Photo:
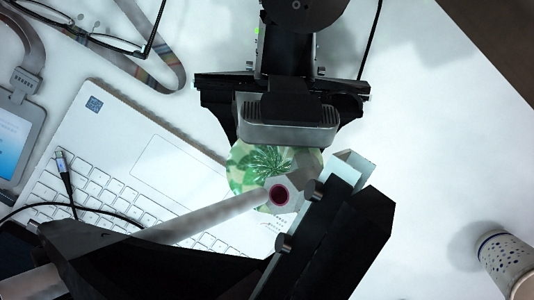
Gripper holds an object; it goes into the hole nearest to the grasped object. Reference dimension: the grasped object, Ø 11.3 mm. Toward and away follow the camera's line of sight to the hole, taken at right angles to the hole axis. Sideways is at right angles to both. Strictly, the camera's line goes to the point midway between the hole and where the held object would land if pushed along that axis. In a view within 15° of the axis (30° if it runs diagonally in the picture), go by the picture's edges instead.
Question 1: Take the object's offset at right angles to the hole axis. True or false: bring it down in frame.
True
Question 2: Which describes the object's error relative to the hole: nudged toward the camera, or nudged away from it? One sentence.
It's nudged away from the camera.
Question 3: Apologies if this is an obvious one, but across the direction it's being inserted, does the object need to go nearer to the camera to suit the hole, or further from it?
nearer
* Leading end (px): [261, 195]
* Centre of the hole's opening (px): [279, 195]
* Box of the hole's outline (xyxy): [271, 185, 287, 204]
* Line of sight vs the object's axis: 32.6°
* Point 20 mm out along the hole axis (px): [265, 200]
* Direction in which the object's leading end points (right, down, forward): [0.49, -0.09, 0.87]
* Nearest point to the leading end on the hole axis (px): [266, 199]
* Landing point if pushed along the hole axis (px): [273, 191]
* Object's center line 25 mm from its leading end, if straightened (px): [240, 203]
